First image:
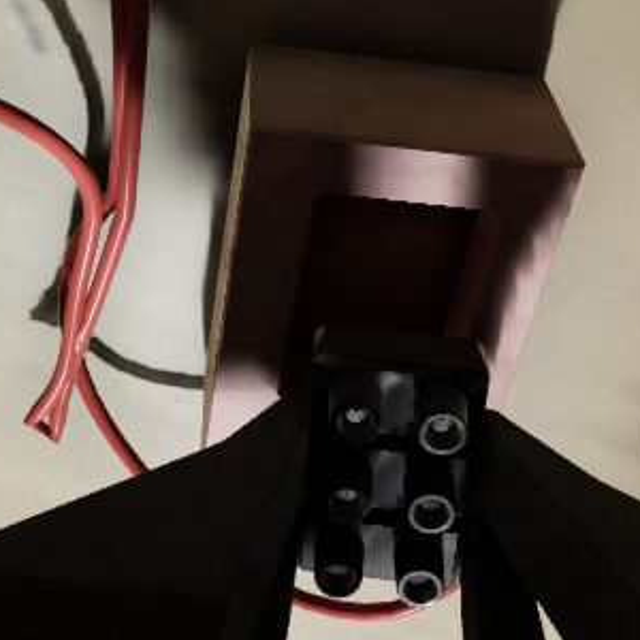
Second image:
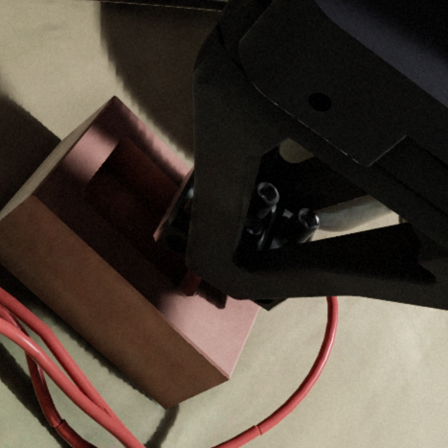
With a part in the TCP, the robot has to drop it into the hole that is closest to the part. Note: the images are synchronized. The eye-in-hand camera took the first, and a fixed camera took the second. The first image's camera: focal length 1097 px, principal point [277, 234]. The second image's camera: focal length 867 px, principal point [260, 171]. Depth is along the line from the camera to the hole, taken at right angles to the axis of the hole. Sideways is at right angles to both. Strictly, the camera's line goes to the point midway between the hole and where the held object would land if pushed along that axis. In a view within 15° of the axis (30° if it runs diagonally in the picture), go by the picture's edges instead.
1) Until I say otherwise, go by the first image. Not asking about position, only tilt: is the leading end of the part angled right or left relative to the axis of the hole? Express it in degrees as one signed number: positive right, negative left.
+3
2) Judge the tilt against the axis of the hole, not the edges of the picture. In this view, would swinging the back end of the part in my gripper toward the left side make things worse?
Yes
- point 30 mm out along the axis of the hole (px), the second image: [246, 153]
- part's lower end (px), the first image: [386, 435]
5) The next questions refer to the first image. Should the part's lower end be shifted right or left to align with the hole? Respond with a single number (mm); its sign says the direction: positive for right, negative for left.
+2
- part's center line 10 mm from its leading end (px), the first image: [387, 478]
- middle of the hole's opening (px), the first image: [383, 312]
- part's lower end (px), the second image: [226, 243]
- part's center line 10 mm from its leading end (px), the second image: [246, 223]
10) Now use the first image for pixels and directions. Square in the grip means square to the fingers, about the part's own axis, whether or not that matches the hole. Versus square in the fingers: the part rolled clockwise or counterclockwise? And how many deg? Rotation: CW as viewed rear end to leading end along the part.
0°
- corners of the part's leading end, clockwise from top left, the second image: [185, 174], [296, 245], [270, 316], [149, 241]
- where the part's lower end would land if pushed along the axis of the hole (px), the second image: [210, 253]
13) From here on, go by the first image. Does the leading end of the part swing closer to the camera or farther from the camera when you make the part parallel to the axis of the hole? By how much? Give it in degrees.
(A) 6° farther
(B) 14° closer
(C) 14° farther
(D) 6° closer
B
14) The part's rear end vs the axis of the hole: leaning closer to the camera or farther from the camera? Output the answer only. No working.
closer
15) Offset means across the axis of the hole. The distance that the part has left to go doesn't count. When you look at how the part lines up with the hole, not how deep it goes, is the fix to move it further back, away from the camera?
No
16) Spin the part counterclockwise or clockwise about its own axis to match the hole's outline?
clockwise
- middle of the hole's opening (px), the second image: [157, 215]
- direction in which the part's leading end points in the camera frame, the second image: [-0.47, 0.51, 0.72]
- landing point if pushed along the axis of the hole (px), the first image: [382, 405]
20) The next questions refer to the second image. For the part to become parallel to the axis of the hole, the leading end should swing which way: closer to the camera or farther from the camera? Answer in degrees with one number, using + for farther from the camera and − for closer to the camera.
-11
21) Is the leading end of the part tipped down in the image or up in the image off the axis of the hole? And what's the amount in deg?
9° down
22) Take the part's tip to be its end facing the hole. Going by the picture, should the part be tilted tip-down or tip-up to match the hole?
tip-up
